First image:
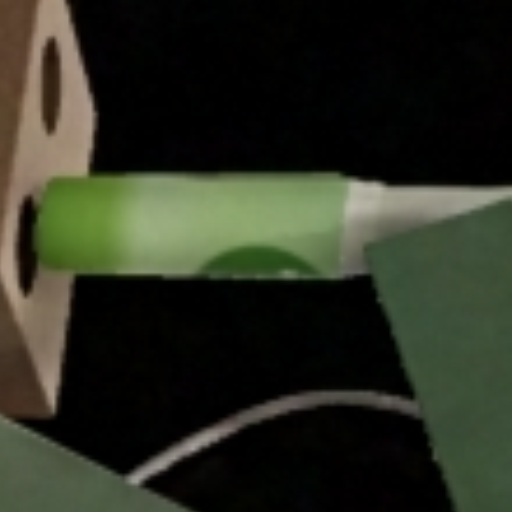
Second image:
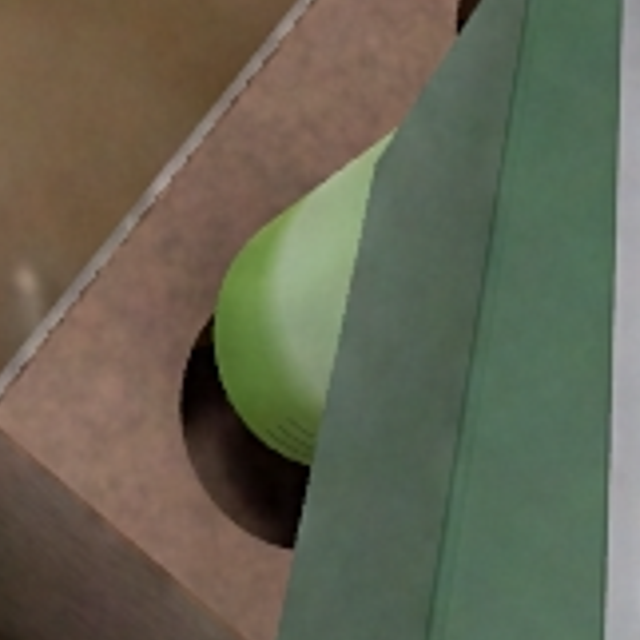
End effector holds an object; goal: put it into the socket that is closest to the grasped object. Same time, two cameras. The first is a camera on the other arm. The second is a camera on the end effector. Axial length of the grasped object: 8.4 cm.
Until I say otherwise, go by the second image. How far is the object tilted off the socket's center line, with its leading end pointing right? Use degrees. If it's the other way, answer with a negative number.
1
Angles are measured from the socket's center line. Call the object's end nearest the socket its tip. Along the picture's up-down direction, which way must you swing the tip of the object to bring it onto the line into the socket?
Downward
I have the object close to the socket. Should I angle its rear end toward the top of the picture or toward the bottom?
Top
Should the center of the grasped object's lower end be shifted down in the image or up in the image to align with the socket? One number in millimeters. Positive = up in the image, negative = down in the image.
-4.3
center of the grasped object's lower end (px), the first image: (45,223)
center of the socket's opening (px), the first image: (27,246)
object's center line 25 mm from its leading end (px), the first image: (181,226)
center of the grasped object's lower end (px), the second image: (331,338)
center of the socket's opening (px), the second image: (316,407)
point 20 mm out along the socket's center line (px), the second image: (403,344)
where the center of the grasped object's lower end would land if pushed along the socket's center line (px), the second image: (317,349)
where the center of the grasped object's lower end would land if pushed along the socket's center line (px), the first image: (27,224)
